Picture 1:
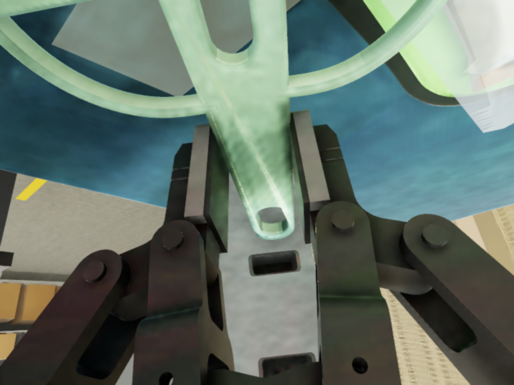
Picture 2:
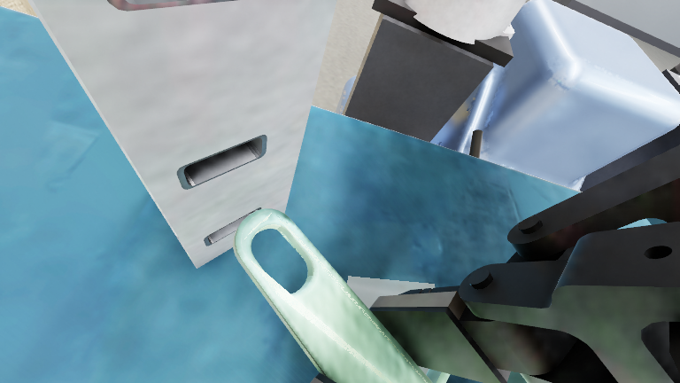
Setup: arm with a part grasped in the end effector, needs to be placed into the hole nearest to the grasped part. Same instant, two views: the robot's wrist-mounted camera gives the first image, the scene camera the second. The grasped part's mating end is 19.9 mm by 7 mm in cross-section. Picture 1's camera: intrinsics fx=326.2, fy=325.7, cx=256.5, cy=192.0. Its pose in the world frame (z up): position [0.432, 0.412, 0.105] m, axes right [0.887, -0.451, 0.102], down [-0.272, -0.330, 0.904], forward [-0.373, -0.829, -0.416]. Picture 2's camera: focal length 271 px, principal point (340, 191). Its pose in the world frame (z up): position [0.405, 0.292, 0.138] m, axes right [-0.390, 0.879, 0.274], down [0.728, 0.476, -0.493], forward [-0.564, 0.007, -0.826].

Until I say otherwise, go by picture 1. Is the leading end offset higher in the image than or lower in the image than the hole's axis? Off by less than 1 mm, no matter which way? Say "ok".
higher
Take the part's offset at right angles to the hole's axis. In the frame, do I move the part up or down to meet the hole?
down
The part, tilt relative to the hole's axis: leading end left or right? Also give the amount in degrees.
right, 5.9°
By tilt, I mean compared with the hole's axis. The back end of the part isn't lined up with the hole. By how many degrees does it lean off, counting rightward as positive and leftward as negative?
-5.9°
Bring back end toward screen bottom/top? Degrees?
Toward screen bottom, 12.8°
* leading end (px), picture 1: (274, 234)
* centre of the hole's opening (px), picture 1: (274, 263)
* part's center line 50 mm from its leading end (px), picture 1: (263, 163)
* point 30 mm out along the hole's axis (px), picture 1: (276, 247)
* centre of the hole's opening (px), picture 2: (226, 161)
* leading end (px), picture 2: (248, 216)
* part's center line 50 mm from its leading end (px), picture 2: (349, 350)
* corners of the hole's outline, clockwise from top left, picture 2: (182, 168), (262, 136), (261, 156), (189, 187)
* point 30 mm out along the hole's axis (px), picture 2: (289, 246)
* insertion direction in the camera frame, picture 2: [-0.63, -0.74, 0.24]
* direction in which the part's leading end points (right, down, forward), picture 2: [-0.60, -0.80, 0.00]
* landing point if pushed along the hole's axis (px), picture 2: (225, 183)
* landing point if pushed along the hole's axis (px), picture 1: (274, 241)
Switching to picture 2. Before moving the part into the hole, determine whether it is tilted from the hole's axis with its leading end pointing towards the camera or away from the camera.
towards
